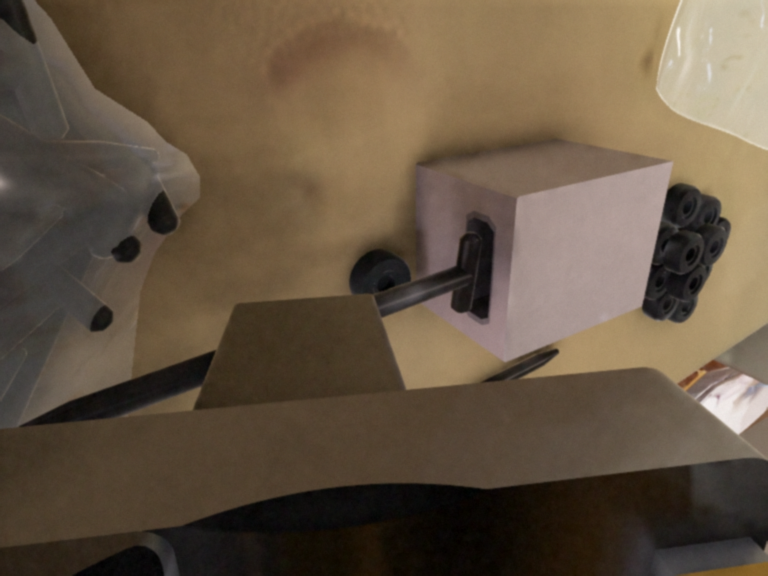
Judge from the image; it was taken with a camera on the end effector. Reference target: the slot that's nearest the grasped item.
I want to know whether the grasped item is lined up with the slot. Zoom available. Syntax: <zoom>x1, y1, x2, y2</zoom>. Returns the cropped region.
<zoom>290, 160, 500, 370</zoom>
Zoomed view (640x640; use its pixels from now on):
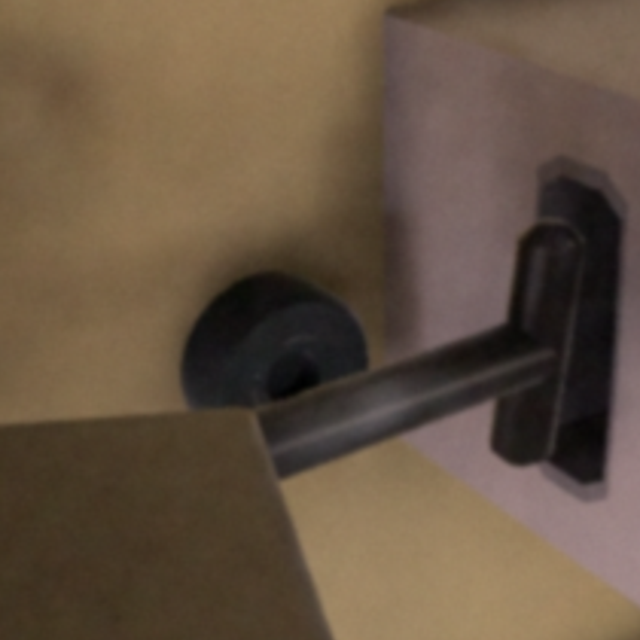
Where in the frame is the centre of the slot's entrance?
(573, 334)
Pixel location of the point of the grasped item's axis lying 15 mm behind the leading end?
(403, 395)
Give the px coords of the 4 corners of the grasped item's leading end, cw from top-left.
(554, 206), (599, 229), (560, 463), (520, 437)
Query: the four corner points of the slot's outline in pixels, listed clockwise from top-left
(540, 165), (624, 200), (604, 498), (528, 450)
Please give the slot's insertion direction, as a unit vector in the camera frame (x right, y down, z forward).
[0.86, -0.25, 0.44]
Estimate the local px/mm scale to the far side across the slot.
8.2
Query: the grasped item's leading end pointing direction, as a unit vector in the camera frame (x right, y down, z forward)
[0.80, -0.27, 0.54]
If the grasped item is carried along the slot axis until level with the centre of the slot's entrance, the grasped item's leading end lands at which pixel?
(569, 335)
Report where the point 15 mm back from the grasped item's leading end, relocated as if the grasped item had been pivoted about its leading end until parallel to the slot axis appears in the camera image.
(388, 389)
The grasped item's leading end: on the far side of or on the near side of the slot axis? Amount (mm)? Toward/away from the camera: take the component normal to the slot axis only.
0.4 mm to the far side
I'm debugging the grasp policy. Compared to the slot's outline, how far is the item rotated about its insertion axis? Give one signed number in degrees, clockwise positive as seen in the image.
6°
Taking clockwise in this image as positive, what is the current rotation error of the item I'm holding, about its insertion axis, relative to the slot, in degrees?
+6°
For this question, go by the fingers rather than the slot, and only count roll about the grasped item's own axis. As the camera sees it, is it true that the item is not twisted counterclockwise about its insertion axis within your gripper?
Yes
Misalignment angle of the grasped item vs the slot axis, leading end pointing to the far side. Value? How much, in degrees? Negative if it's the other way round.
6
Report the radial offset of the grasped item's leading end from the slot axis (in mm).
0.4
